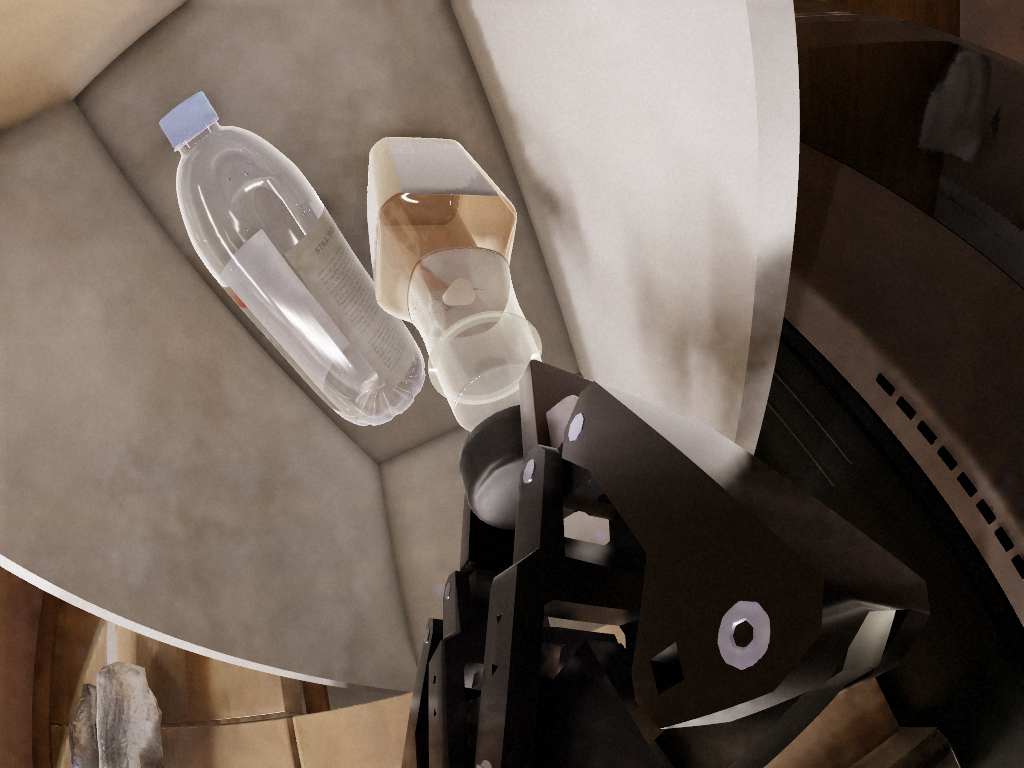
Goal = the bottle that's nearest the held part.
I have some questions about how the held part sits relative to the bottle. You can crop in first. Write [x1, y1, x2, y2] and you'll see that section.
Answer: [430, 340, 630, 540]
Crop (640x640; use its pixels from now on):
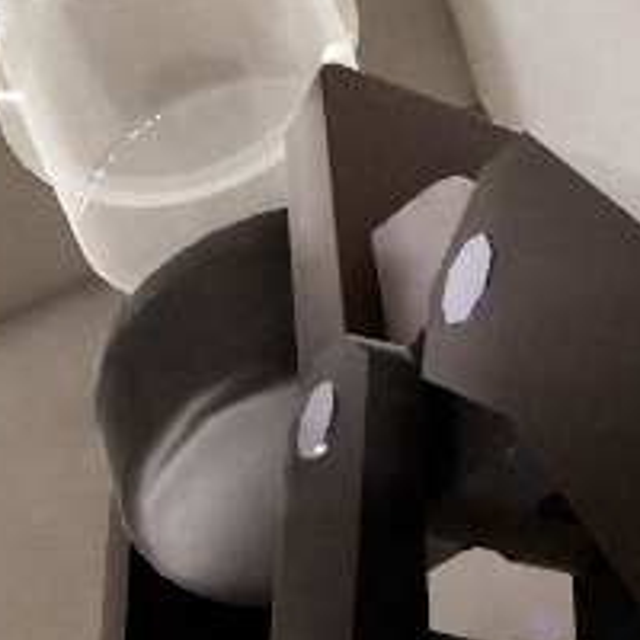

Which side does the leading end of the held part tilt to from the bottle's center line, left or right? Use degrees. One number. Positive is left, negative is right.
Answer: -3.9

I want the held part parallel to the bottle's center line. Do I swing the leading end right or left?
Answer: left

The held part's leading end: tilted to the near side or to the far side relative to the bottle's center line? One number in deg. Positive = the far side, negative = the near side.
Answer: 6.5

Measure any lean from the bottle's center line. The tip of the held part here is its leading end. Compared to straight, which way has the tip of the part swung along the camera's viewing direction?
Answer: Away from the camera

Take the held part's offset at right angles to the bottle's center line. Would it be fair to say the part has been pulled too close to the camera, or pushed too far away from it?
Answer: pushed
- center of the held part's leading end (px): (303, 358)
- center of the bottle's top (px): (235, 200)
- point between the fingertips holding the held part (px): (308, 298)
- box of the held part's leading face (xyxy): [92, 195, 505, 490]
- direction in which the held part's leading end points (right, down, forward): [-0.20, -0.62, 0.76]
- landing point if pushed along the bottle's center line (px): (259, 249)
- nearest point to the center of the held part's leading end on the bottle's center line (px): (280, 311)
